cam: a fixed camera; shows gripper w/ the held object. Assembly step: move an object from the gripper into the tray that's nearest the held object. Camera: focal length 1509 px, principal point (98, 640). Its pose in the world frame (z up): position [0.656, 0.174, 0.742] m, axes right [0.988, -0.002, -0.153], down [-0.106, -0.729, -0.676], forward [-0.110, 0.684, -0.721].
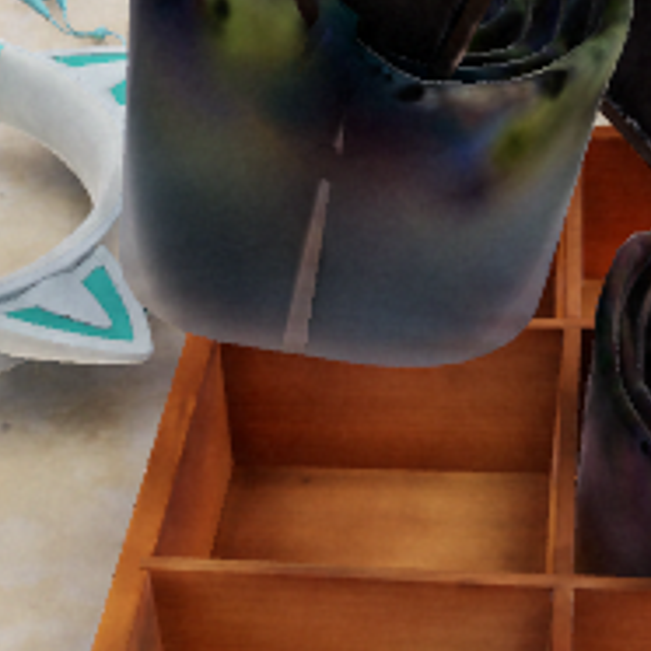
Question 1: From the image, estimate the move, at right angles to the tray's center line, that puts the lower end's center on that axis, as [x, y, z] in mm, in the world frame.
[4.9, 0.0, 0.0]
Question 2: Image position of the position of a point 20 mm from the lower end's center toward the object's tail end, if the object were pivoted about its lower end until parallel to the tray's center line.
(330, 136)
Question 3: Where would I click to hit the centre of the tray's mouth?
(367, 438)
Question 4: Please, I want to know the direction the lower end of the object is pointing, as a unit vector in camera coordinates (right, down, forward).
[-0.02, 0.62, 0.79]
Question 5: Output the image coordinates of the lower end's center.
(335, 230)
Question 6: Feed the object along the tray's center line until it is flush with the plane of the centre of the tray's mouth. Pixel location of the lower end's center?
(344, 440)
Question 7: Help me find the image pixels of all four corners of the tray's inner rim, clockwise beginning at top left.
(214, 326), (564, 327), (557, 577), (150, 558)
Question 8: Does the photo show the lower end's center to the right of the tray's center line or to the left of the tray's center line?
left
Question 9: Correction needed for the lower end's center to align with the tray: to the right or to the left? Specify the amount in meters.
right, 0.0049 m
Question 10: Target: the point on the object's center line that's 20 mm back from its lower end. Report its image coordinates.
(351, 140)
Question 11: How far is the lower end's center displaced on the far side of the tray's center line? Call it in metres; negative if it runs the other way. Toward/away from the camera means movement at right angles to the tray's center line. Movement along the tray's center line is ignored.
-0.0005
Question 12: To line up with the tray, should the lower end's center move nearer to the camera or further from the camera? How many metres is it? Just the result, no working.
further, 0.0005 m
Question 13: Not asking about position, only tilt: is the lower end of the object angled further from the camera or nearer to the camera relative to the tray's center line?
further
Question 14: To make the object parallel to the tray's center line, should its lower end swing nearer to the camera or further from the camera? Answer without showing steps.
nearer
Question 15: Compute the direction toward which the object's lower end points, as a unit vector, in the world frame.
[-0.18, 0.09, -0.98]
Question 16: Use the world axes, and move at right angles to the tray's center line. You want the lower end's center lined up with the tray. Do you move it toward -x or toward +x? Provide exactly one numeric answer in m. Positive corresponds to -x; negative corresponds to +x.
-0.0049
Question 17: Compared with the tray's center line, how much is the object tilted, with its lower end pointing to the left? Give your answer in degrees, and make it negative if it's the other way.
11
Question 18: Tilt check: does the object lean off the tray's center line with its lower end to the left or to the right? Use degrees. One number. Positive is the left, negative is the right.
11
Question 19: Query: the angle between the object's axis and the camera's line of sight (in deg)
54°
